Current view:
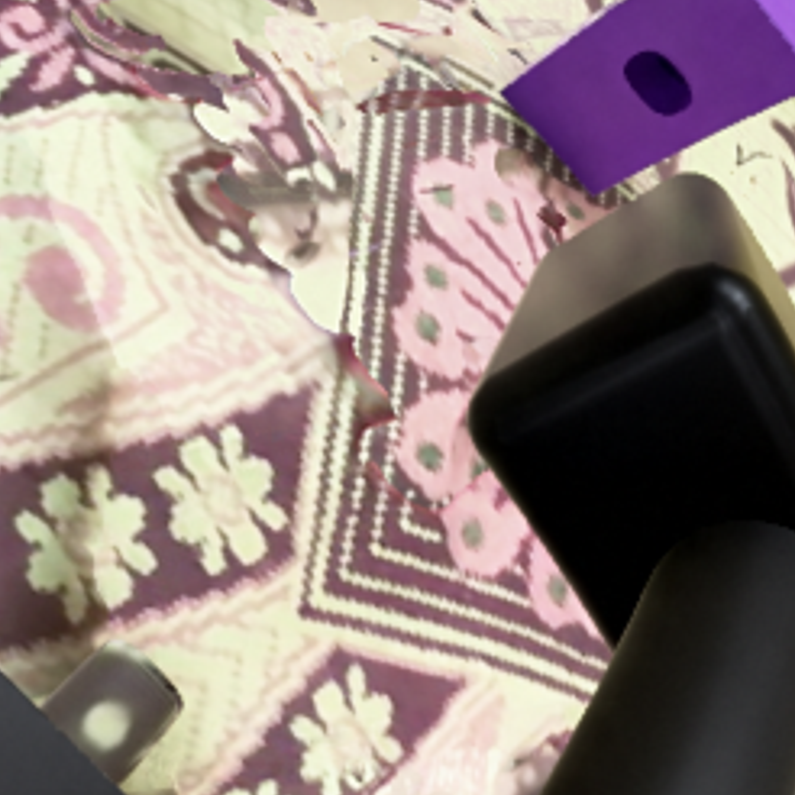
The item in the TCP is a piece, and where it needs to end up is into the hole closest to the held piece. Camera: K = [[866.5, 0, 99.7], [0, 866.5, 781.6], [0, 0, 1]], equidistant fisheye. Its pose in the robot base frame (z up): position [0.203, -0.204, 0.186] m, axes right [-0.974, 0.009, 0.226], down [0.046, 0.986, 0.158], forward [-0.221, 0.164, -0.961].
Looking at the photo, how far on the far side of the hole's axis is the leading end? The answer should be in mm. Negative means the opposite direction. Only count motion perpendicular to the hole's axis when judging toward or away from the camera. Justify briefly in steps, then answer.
Leading end at (148, 671), hole at (658, 83)
Gap along the axis ≈ 222.0 mm
Pushed straight in, it lands at (621, 100)
Its miss has a component of 36.2 px away from the camera
Scale that way ≈ 2.59 px/mm
Offset = 36.2 / 2.59 = 14.0 mm
So: 14.0

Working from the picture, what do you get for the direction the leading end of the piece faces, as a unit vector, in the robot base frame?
[-0.71, -0.69, -0.12]

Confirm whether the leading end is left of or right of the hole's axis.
left

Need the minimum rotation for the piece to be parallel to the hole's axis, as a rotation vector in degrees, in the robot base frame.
[-5, 4, 5]

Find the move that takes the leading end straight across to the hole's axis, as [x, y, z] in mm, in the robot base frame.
[-0.7, 0.6, 14.7]
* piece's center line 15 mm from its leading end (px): (92, 731)
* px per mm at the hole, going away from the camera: 2.7
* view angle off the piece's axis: 73°
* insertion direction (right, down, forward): [0.63, -0.78, 0.02]
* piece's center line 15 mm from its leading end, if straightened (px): (96, 736)
